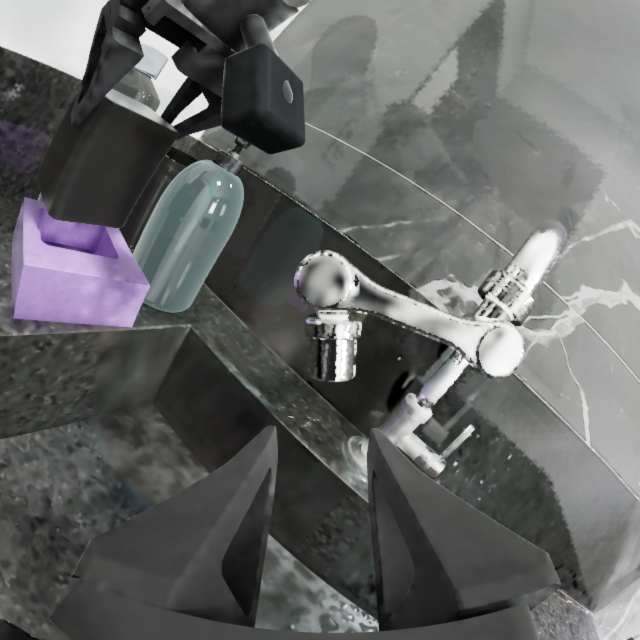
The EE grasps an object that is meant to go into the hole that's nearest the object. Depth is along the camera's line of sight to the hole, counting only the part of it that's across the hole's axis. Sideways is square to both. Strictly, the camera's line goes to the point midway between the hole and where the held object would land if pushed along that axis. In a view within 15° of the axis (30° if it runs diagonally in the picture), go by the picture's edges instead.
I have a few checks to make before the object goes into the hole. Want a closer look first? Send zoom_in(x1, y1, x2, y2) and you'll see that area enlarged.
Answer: zoom_in(0, 30, 230, 260)
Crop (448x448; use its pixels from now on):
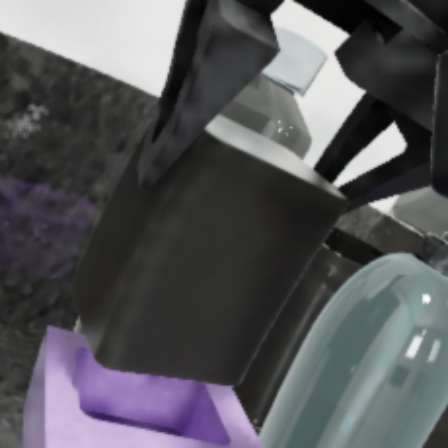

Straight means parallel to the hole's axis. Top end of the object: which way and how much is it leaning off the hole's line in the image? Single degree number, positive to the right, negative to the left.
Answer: 2°

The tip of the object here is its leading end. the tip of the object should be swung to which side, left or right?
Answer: right

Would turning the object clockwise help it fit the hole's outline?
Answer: Yes.

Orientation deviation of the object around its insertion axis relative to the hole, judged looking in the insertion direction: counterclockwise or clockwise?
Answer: counterclockwise

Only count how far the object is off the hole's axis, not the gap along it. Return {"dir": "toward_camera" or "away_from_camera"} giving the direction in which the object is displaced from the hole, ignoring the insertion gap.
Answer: {"dir": "toward_camera"}

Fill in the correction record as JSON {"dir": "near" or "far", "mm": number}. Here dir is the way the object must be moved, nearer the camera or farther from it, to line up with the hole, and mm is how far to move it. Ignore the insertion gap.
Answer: {"dir": "far", "mm": 3.5}

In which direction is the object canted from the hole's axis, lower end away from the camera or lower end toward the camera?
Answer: Away

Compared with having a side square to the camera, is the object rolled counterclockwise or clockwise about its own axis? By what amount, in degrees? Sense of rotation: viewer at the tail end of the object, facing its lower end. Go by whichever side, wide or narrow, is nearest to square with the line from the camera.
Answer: Counterclockwise, 29°
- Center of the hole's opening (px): x=149, y=393
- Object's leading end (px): x=151, y=334
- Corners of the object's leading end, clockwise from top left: x=66, y=283, x=193, y=310, x=244, y=389, x=97, y=369
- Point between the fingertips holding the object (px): x=222, y=202
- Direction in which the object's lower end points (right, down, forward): [-0.64, 0.71, 0.29]
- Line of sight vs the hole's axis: 68°
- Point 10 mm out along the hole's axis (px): x=157, y=372
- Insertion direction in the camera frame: [-0.58, 0.78, 0.26]
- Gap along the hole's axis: 25.2 mm
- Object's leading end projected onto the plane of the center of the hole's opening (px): x=130, y=390
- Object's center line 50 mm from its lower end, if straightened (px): x=205, y=220
